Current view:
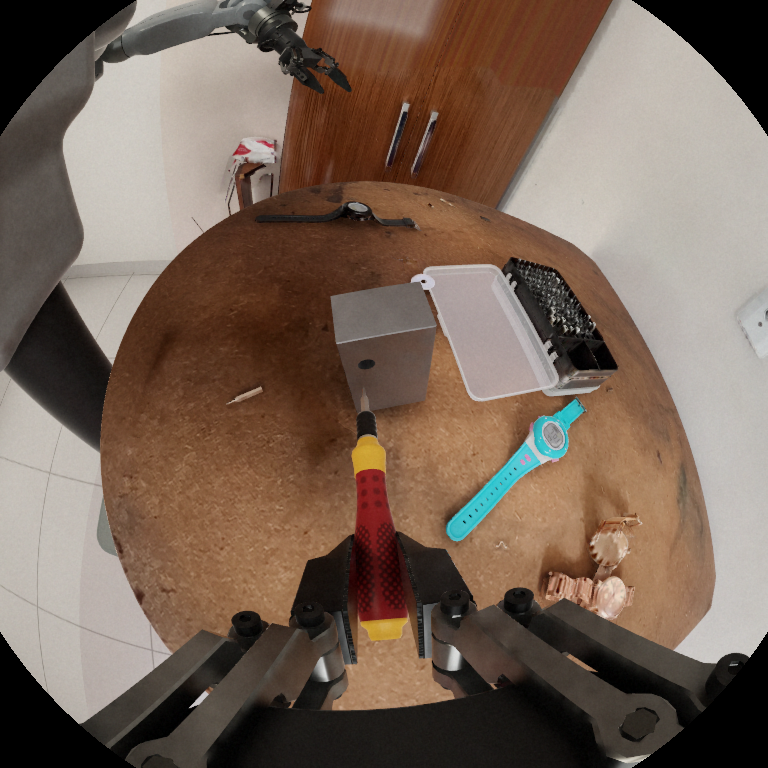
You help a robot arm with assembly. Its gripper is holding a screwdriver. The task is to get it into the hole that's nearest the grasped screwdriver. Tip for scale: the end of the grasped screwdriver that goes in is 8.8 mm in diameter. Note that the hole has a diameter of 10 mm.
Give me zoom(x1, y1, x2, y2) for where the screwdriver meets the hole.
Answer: zoom(310, 360, 410, 460)
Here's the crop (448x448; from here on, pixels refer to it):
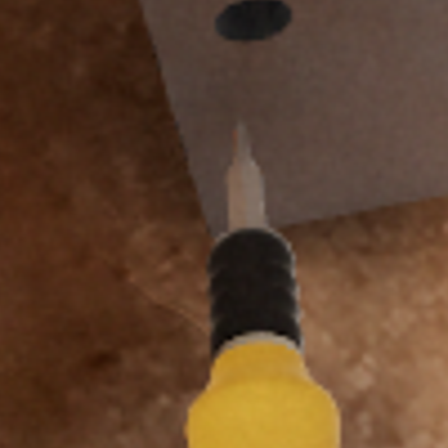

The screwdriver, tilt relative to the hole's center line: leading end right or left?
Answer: right

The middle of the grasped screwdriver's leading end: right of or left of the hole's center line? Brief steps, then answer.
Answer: Leading end at (240, 122), hole at (253, 20)
Gap along the axis ≈ 12.3 mm
Pushed straight in, it lands at (225, 39)
Its miss has a component of 30.8 px left
Scale that way ≈ 7.95 px/mm
Offset = 30.8 / 7.95 = 3.9 mm
=> left

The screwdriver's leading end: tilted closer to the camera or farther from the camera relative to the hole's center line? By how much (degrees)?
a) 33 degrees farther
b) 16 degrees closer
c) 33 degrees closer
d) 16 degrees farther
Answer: d

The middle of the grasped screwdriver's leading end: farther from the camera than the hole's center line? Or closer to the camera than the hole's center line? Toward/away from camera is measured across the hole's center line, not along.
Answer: farther

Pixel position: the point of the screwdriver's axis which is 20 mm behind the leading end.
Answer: (249, 249)

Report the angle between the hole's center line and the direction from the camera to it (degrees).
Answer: 57

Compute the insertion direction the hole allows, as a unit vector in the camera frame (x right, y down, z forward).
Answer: [-0.18, -0.86, 0.48]

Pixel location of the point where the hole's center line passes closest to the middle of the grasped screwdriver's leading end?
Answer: (269, 104)

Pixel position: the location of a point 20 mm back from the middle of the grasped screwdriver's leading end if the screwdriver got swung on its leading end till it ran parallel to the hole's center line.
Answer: (267, 271)

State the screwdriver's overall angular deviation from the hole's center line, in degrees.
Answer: 17
